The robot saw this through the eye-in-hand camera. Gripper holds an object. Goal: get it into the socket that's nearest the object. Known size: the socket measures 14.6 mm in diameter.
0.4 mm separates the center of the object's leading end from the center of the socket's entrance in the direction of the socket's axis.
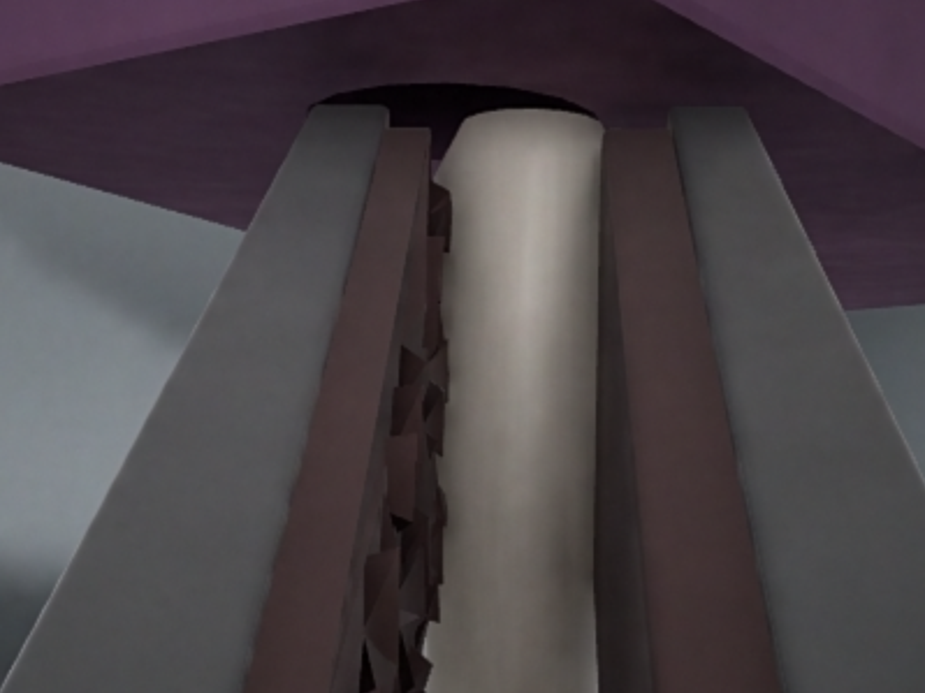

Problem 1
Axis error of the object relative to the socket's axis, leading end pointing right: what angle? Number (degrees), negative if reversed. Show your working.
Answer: Leading end at (532, 116)
20 mm back along its center line: (518, 535)
If it were straight, that would be at (520, 534)
The difference has a component of 1.4 px left
At about 21.18 px/mm, that's 1.4 / 21.18 = 0.1 mm
Its rear end leans asin(0.1 / 20) = 0° that way
Answer: 0

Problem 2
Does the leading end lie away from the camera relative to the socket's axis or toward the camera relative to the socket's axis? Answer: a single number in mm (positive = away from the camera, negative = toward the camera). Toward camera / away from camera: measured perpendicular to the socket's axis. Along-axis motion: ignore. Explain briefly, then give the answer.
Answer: Leading end at (532, 116), socket at (452, 124)
Gap along the axis ≈ 0.4 mm
Pushed straight in, it lands at (533, 107)
Its miss has a component of 18.8 px toward the camera
Scale that way ≈ 5.45 px/mm
Offset = 18.8 / 5.45 = 3.4 mm
Answer: -3.4
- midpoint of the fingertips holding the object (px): (524, 324)
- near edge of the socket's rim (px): (450, 82)
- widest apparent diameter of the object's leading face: 163 px
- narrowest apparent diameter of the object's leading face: 40 px
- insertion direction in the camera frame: [0.03, -1.00, 0.05]
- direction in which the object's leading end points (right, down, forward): [0.03, -1.00, 0.03]
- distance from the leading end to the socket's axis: 5.2 mm
